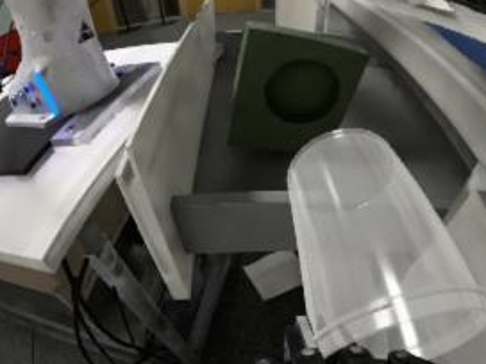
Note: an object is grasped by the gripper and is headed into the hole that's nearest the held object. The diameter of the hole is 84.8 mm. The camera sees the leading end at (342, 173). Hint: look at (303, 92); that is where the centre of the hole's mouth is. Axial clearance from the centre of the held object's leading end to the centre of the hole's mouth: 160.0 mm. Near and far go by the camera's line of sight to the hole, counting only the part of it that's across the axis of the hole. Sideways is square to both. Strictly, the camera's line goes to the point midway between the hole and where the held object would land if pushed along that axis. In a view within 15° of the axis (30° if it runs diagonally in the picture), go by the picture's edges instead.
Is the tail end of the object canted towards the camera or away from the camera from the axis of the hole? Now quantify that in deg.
0°
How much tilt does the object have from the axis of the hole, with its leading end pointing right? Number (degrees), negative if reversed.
0
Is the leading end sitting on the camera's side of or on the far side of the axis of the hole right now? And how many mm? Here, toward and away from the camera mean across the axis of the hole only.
Hard to tell from this view: probably between 24.0 mm to the camera's side and 14.0 mm to the camera's side. A closer look or another angle would help.
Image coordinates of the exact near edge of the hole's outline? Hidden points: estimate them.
(286, 62)
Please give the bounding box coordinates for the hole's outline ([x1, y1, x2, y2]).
[264, 58, 340, 123]
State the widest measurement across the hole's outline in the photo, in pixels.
76 px
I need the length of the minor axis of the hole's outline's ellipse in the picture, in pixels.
64 px
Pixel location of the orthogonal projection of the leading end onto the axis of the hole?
(347, 189)
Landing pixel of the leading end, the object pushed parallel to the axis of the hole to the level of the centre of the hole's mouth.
(297, 80)
